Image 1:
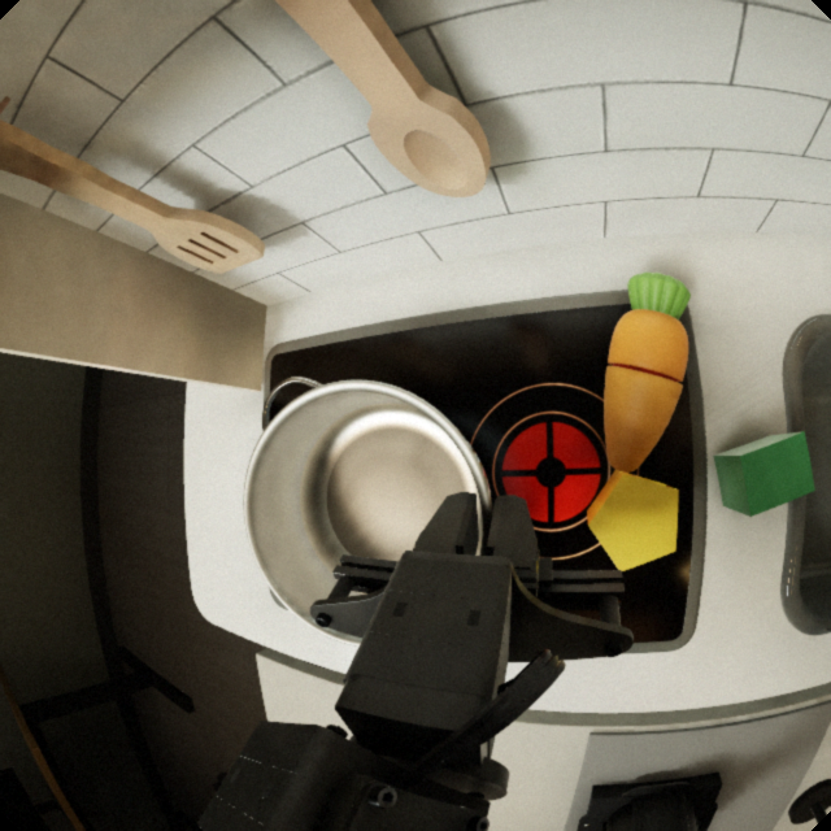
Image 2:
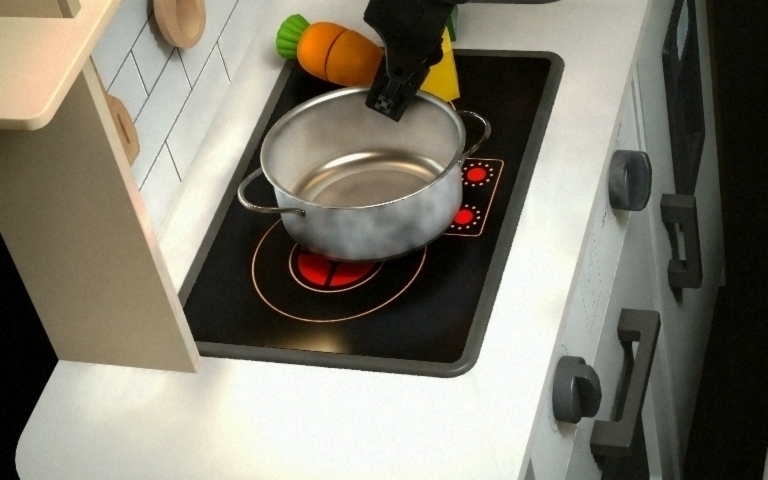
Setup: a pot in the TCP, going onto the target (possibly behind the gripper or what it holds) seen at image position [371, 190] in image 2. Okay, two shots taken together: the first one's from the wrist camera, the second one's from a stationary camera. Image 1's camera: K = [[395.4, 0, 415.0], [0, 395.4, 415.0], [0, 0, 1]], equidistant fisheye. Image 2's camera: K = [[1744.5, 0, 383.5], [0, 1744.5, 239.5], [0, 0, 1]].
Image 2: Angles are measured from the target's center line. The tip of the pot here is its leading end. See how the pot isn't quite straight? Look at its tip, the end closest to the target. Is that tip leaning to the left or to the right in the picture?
Left

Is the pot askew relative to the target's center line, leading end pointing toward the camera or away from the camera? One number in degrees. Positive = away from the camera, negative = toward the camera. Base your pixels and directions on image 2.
-5

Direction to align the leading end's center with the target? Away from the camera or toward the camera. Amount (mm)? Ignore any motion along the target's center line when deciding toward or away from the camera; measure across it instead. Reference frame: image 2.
29.8 mm away

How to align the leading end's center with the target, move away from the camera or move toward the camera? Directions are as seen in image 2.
Away
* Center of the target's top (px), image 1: [445, 482]
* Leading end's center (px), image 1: [392, 504]
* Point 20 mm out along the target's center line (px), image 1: [432, 485]
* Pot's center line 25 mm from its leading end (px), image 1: [374, 511]
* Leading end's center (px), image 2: [373, 211]
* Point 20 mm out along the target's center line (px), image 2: [364, 167]
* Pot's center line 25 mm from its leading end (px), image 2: [368, 179]
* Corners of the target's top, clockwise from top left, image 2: [299, 50], [553, 57], [459, 364], [168, 338]
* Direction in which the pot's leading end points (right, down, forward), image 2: [0.12, 0.77, 0.63]
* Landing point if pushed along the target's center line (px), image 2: [376, 223]
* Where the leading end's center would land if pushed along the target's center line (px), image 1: [400, 502]

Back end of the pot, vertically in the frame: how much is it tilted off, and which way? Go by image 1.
4°, down

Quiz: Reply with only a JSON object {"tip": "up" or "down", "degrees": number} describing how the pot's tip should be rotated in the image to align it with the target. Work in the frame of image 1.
{"tip": "down", "degrees": 4}
